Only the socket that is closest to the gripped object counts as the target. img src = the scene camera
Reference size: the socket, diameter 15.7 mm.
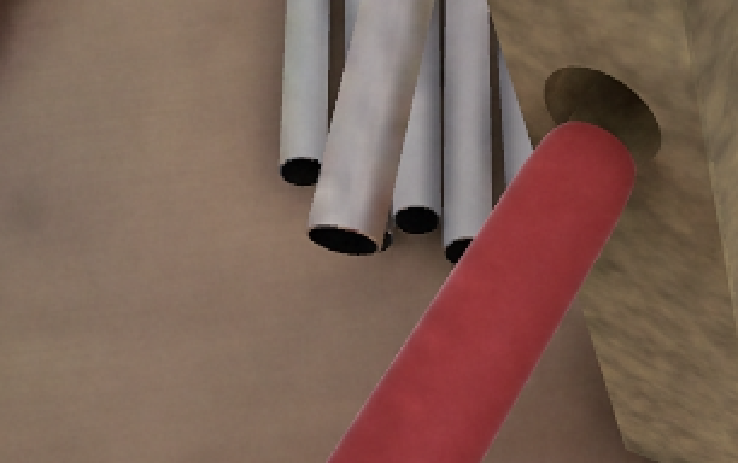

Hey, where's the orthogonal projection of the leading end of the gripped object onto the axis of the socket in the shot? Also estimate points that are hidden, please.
[596, 124]

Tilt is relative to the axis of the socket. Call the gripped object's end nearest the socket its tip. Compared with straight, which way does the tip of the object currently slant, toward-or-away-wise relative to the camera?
Away from the camera

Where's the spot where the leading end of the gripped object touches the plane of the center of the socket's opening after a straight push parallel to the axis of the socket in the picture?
[599, 146]

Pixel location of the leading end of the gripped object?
[594, 153]

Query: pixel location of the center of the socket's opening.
[601, 117]

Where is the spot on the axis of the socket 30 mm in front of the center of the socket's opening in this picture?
[467, 305]

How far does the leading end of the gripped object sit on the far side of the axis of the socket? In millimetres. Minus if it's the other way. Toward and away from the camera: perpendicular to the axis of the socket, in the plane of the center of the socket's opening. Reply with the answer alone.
5.3

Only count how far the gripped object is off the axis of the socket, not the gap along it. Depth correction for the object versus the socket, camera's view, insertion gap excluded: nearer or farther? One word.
nearer

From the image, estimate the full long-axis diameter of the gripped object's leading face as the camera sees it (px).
99 px

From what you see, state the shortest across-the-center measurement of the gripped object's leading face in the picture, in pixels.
57 px

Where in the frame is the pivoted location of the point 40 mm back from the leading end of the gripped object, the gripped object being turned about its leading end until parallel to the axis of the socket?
[414, 410]

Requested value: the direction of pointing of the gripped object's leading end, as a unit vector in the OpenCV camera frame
[0.46, -0.73, 0.50]

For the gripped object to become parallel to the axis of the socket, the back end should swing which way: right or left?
Left

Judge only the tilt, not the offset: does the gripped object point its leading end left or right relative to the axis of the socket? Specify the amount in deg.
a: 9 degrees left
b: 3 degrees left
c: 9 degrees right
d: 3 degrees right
b

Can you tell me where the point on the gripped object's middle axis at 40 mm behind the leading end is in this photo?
[432, 418]

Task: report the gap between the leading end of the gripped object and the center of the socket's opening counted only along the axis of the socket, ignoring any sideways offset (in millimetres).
1.2 mm
